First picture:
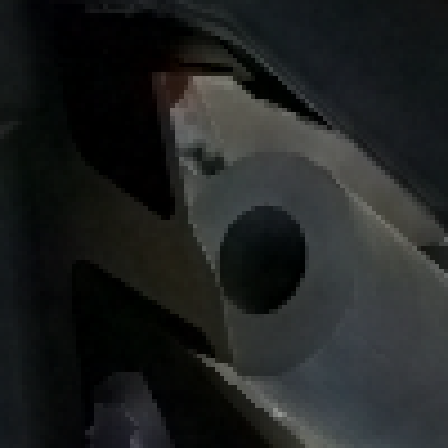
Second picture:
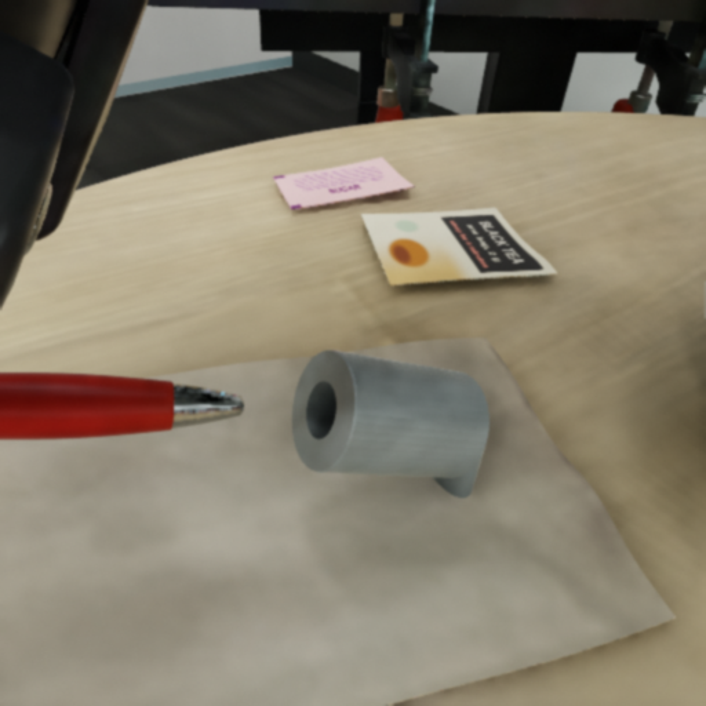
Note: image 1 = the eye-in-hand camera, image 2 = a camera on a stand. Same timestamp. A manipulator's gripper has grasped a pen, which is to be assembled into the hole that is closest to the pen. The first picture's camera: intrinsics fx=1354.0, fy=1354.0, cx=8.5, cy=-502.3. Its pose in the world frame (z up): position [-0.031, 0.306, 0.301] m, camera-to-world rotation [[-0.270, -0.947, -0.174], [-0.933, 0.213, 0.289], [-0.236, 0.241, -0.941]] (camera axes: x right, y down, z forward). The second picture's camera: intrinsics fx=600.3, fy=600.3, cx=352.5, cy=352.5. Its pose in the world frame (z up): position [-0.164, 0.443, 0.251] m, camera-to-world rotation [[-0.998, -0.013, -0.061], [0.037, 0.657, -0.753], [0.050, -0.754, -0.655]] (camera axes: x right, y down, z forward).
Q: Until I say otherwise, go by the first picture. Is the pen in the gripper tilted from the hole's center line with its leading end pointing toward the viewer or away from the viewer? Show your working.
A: Leading end at (211, 163)
10 mm back along its center line: (174, 111)
If it were straight, that would be at (169, 129)
The difference has a component of 6.5 px away from the viewer
At about 6.47 px/mm, that's 6.5 / 6.47 = 1.0 mm
Its back end leans asin(1.0 / 10) = 6° that way, so its leading end points toward the viewer
Answer: toward

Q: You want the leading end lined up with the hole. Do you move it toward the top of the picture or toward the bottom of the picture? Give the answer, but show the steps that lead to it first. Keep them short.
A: Leading end at (211, 163), hole at (261, 258)
Gap along the axis ≈ 16.8 mm
Pushed straight in, it lands at (278, 217)
Its miss has a component of 43.4 px toward the top of the picture
Scale that way ≈ 8.02 px/mm
Offset = 43.4 / 8.02 = 5.4 mm
Answer: down

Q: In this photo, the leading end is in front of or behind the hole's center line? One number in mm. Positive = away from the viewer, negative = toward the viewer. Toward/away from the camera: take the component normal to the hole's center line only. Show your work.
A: The first picture: leading end at (211, 163), hole at (261, 258)
The second picture: leading end at (242, 405), hole at (320, 410)
Let g be the gap along the axis, d the offset away from the first picture's camera, and s the offset downward in the first picture
s ≈ -5.4 mm
In the first picture it looks 10.4 mm out along the axis: 0.58 g + 0.81 d + 0.02 s = 10.4
In the second picture it looks 17.2 mm out along the axis: 0.86 g - 0.51 s = 17.2
Solving: g = 16.8 mm, d = 0.9 mm
Answer: 0.9
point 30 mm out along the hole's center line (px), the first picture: (134, 160)
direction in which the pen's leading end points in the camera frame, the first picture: [0.51, 0.80, 0.31]
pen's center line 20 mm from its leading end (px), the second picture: (146, 405)
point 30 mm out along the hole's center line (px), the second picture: (193, 396)
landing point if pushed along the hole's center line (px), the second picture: (308, 412)
